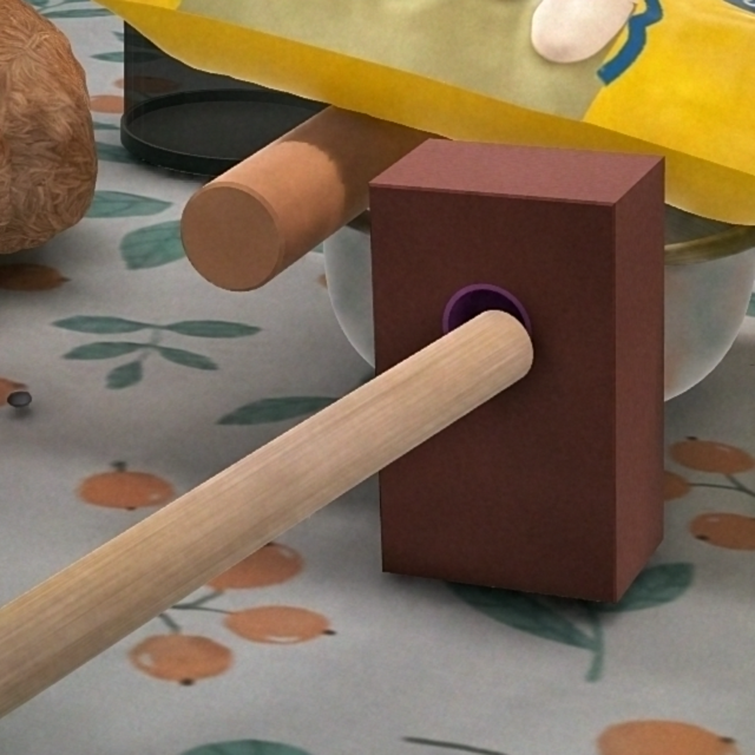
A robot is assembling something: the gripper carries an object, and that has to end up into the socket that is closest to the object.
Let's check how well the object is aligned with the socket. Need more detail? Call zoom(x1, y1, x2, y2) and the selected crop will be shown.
zoom(270, 120, 630, 480)
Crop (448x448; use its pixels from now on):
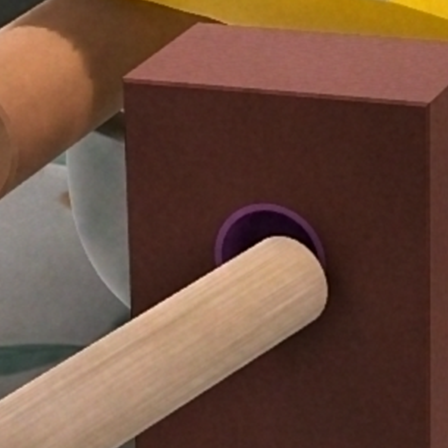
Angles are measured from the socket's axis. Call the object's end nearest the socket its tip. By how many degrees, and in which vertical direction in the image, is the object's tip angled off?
4° up
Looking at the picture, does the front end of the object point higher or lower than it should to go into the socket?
higher
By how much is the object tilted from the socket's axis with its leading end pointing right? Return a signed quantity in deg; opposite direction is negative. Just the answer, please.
+14
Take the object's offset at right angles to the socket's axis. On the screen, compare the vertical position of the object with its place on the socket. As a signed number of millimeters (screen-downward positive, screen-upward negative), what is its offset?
+2 mm
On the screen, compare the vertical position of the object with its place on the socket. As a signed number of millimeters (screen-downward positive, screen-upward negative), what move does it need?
-2 mm
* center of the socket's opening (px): (269, 259)
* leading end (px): (290, 279)
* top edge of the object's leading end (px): (289, 235)
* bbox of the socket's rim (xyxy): [221, 210, 318, 308]
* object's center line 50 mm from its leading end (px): (127, 381)
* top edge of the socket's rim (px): (270, 210)
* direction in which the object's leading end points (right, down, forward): [0.58, -0.36, 0.73]
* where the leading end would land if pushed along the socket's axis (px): (297, 271)
